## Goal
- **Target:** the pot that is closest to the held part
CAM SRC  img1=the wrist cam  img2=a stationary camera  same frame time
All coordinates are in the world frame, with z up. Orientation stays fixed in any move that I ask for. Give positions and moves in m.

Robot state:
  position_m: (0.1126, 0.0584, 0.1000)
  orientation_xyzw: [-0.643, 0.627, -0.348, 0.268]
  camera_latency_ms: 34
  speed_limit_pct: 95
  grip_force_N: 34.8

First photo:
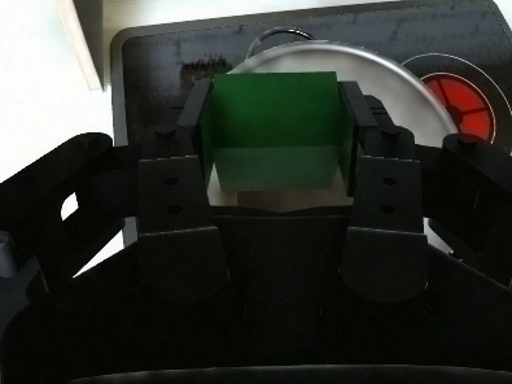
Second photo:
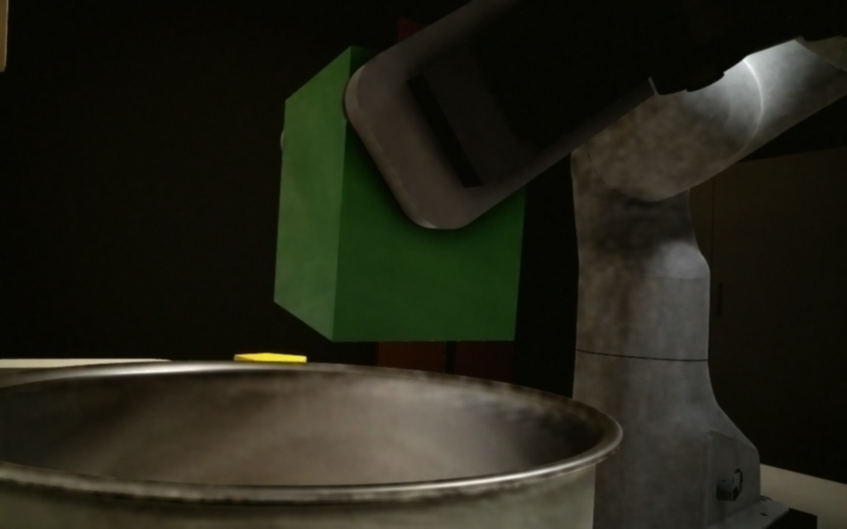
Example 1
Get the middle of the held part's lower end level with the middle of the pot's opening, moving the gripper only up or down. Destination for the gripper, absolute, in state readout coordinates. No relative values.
(0.1126, 0.0584, 0.0836)
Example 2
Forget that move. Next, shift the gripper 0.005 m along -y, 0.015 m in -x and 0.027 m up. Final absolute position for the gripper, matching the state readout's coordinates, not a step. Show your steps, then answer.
Now at (0.1126, 0.0584, 0.1000)
Move by (-0.0150, -0.0050, 0.0270)
x: 0.1126 - 0.0150 = 0.0976
y: 0.0584 - 0.0050 = 0.0534
z: 0.1000 + 0.0270 = 0.1270
=> (0.0976, 0.0534, 0.1270)
